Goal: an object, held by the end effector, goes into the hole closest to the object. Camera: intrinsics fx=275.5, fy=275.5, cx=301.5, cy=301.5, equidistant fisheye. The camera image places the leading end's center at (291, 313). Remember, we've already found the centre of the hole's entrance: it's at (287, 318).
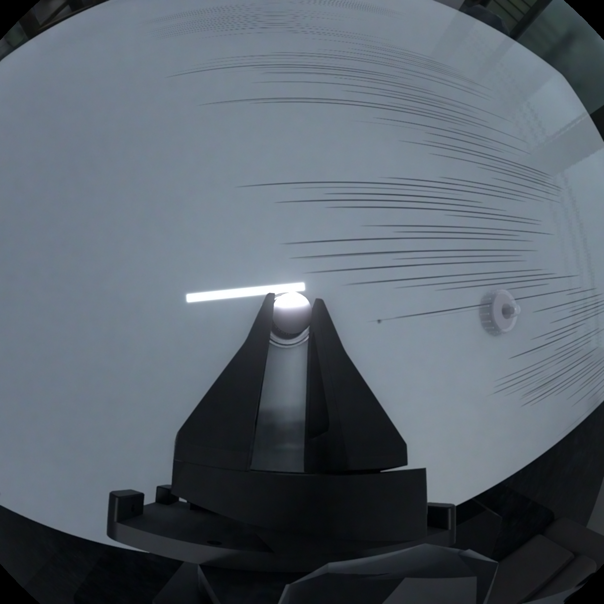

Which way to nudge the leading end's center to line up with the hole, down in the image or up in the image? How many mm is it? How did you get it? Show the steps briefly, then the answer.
Leading end at (291, 313), hole at (287, 318)
Gap along the axis ≈ 3.0 mm
Pushed straight in, it lands at (291, 314)
Its miss has a component of 4.0 px up in the image
Scale that way ≈ 2.02 px/mm
Offset = 4.0 / 2.02 = 2.0 mm
=> down, 2.0 mm
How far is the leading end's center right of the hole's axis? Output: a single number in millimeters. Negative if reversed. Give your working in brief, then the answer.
Leading end at (291, 313), hole at (287, 318)
Gap along the axis ≈ 3.0 mm
Pushed straight in, it lands at (291, 314)
Its miss has a component of 3.7 px right
Scale that way ≈ 2.02 px/mm
Offset = 3.7 / 2.02 = 1.8 mm
=> 1.8
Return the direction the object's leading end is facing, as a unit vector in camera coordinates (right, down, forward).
[-0.13, 0.12, 0.98]
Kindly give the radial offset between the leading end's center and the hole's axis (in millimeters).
2.7 mm
